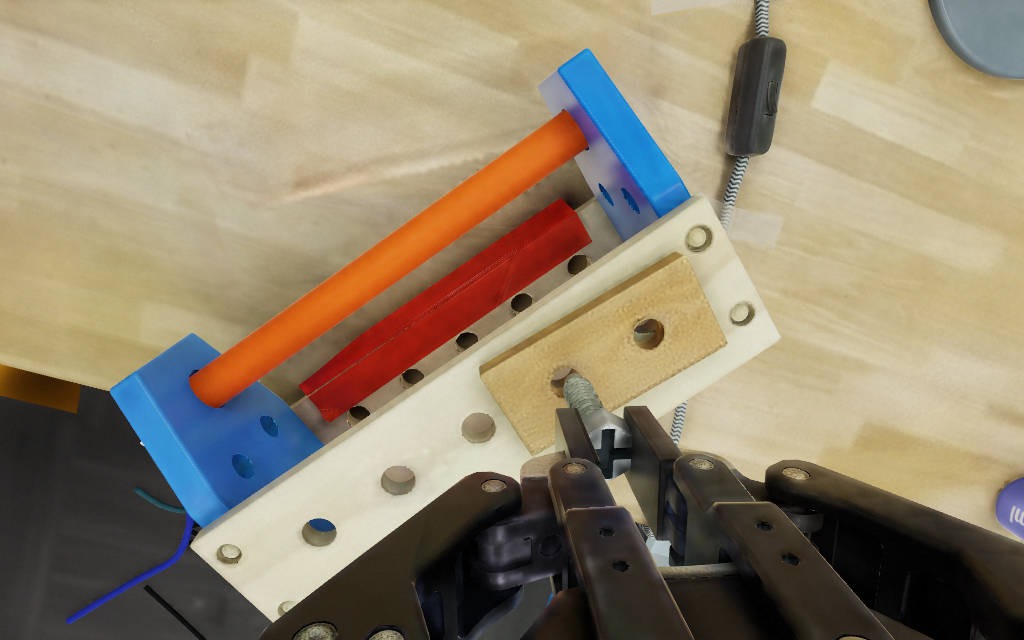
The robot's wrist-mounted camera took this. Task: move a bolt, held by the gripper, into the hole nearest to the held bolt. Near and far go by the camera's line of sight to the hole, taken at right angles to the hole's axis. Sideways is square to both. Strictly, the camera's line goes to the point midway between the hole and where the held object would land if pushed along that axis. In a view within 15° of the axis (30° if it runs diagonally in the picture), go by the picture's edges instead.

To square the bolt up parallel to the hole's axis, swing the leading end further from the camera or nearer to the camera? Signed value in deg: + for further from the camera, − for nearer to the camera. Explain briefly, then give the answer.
If it were straight, the bolt would be seen about 26° from end-on
It's seen about 26° from end-on
Its back end leans 26 - 26 = 0°
Answer: 0

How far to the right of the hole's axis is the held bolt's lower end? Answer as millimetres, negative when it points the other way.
2.7

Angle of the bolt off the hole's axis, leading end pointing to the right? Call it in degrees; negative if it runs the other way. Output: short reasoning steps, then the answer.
Leading end at (573, 381)
50 mm back along its center line: (606, 452)
If it were straight, that would be at (610, 448)
The difference has a component of 5.6 px to the left
At about 3.47 px/mm, that's 5.6 / 3.47 = 1.6 mm
Its back end leans asin(1.6 / 50) = 2° that way, so its leading end points to the right
Answer: 2

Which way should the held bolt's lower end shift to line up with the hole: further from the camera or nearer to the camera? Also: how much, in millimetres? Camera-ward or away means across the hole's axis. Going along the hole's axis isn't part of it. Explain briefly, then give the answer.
Leading end at (573, 381), hole at (566, 383)
Gap along the axis ≈ 5.4 mm
Pushed straight in, it lands at (570, 375)
Its miss has a component of 4.5 px nearer to the camera
Scale that way ≈ 2.37 px/mm
Offset = 4.5 / 2.37 = 1.9 mm
Answer: Further, 1.9 mm

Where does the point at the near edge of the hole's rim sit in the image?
(559, 370)

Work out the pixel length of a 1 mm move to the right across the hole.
2.6

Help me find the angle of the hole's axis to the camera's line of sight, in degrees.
26°

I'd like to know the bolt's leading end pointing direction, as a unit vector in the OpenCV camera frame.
[-0.08, -0.30, 0.95]
